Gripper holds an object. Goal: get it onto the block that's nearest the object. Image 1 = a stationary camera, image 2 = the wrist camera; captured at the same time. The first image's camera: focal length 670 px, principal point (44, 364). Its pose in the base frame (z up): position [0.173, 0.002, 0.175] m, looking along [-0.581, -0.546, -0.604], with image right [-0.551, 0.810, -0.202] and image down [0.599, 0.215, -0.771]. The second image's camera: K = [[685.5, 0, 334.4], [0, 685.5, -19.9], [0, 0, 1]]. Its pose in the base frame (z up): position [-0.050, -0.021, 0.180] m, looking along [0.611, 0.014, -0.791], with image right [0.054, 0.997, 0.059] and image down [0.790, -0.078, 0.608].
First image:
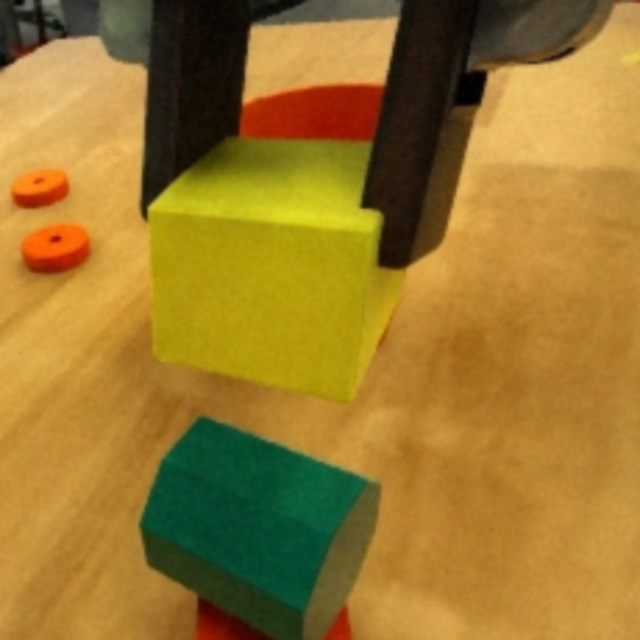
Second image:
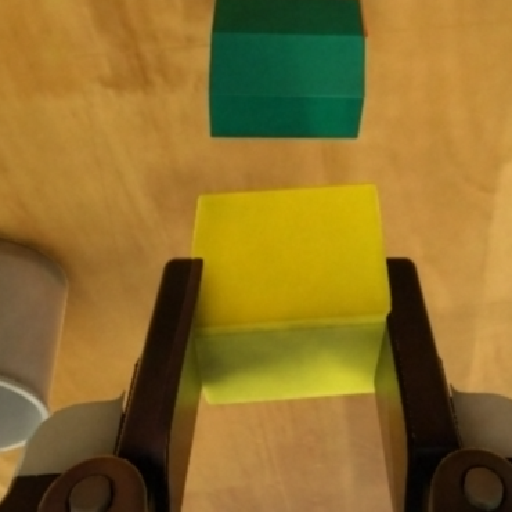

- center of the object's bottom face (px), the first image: (275, 331)
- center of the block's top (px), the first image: (258, 467)
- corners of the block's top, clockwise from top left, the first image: (201, 411), (369, 478), (330, 537), (159, 457)
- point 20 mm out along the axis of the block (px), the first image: (257, 396)
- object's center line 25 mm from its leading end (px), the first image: (275, 204)
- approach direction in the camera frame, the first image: [0.20, 0.77, 0.60]
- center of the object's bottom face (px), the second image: (293, 225)
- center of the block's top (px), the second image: (285, 118)
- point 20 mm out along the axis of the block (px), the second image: (285, 186)
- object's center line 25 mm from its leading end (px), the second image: (294, 351)
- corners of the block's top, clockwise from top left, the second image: (207, 92), (365, 95), (357, 141), (208, 139)
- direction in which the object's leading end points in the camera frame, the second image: [-0.05, -0.61, 0.79]
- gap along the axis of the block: 32.8 mm
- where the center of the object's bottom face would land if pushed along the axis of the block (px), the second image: (292, 105)
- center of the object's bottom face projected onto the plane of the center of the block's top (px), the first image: (274, 456)

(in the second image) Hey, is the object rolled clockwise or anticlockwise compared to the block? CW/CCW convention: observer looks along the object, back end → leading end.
anticlockwise

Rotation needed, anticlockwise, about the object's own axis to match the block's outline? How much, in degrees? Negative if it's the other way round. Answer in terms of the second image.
-8

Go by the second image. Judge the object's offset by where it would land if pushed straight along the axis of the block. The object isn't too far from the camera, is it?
No, it isn't.

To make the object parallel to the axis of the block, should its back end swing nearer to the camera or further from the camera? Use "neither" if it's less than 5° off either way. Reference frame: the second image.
neither

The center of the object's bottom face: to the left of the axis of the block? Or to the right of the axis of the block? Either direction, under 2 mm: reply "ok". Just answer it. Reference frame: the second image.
ok

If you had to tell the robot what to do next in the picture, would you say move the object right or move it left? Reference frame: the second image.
I'd say move it left.

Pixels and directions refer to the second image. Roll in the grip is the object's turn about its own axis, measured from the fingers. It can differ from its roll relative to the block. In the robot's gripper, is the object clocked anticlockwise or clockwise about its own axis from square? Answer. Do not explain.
anticlockwise
